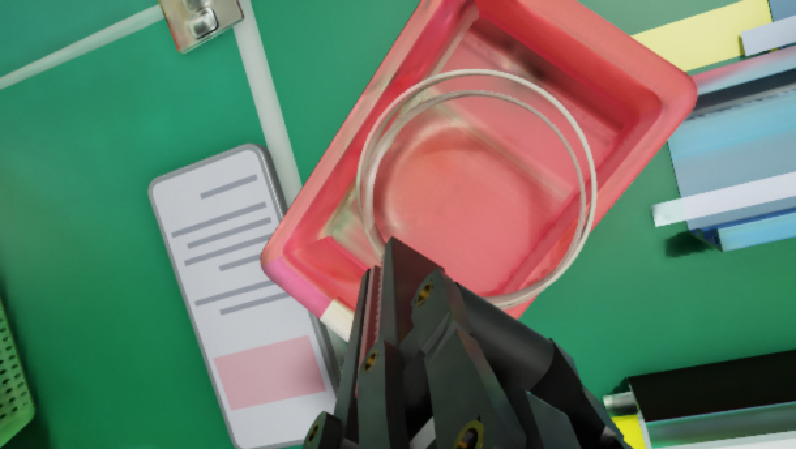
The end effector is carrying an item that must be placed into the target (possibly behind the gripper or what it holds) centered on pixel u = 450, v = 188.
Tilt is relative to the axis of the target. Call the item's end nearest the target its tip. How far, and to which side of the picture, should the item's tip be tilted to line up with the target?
3° to the left

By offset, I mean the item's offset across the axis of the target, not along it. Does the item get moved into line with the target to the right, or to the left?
left

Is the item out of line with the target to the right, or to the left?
right

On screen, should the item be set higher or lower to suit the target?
higher

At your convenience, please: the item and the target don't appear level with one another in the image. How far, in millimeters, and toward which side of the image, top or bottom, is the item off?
Toward the bottom, 3 mm
